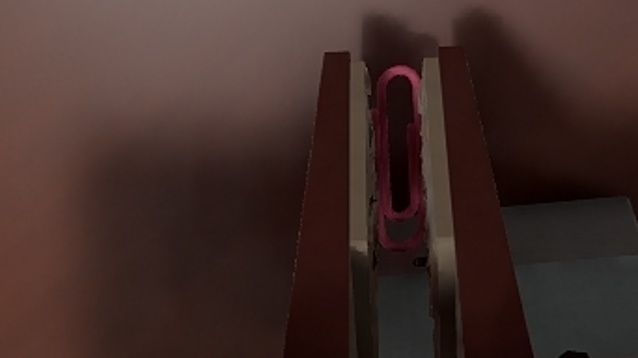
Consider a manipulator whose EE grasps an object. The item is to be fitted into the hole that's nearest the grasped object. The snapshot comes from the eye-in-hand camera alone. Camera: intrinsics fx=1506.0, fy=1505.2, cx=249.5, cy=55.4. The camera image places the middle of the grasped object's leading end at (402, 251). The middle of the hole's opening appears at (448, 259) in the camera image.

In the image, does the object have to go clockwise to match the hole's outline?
Yes.

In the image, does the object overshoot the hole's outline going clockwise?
No.

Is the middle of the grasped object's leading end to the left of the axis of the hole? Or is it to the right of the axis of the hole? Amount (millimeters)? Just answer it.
Left, 6.3 mm

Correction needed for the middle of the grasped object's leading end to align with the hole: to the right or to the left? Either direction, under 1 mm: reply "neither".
Right

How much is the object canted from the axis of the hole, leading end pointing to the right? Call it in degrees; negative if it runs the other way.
-4.2

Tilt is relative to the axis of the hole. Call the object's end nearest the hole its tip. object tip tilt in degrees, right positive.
-4.2

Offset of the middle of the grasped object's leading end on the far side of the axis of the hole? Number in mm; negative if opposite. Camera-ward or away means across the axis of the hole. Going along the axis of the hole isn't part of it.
2.0

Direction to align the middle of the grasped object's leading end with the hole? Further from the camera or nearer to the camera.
Nearer

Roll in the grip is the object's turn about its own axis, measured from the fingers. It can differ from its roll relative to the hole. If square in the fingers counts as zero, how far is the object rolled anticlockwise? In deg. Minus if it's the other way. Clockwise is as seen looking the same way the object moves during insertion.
17.3
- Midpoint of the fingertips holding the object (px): (397, 122)
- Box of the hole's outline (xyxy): [415, 252, 482, 266]
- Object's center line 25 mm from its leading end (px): (395, 87)
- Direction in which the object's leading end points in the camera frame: [0.07, 0.96, 0.29]
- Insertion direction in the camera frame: [0.14, 0.96, 0.25]
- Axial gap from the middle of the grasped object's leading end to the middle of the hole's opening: 1.1 mm
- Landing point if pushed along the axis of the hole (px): (403, 258)
